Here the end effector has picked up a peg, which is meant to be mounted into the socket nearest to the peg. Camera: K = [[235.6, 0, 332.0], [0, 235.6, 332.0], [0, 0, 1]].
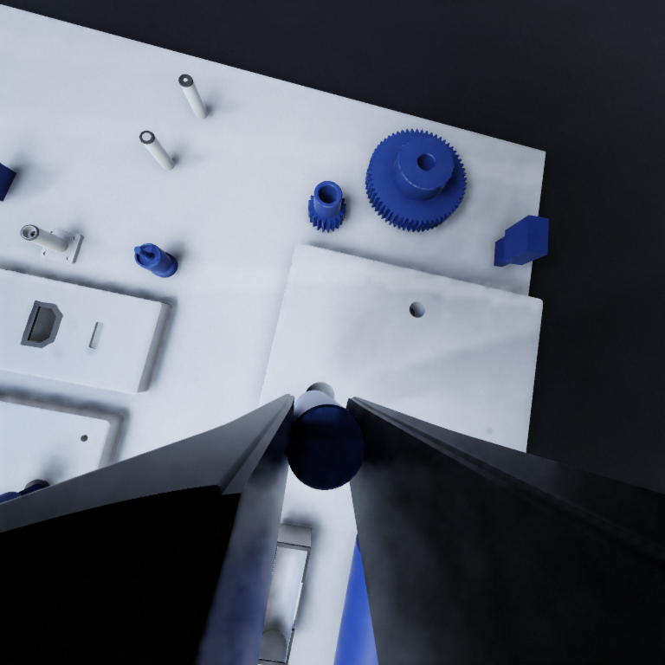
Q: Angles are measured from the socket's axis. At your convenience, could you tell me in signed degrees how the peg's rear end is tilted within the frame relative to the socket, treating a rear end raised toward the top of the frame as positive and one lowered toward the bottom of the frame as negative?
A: +5.3°
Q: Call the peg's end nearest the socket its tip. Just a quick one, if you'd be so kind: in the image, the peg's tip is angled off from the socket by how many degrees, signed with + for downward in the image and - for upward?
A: +5.3°
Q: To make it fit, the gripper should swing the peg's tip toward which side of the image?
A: Right
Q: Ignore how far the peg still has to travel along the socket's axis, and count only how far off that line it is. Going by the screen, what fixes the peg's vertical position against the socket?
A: Bring it lower
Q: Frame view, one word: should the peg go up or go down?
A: down
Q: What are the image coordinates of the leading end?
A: (313, 410)
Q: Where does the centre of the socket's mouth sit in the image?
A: (320, 398)
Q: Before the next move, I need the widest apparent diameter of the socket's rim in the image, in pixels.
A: 32
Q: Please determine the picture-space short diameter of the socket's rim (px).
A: 31
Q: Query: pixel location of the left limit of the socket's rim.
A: (304, 398)
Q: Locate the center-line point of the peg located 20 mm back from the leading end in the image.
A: (317, 419)
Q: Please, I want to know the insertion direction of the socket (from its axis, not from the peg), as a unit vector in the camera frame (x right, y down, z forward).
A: [-0.08, 0.09, 0.99]
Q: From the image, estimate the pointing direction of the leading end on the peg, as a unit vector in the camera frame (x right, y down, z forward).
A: [-0.13, 0.18, 0.97]
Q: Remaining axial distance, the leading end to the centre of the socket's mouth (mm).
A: Hard to tell when looking along the axis: about 22 to 36 mm. A side view would help.
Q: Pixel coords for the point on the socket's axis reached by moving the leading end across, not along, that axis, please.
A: (322, 412)
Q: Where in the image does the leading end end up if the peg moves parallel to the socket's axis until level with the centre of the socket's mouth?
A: (313, 396)
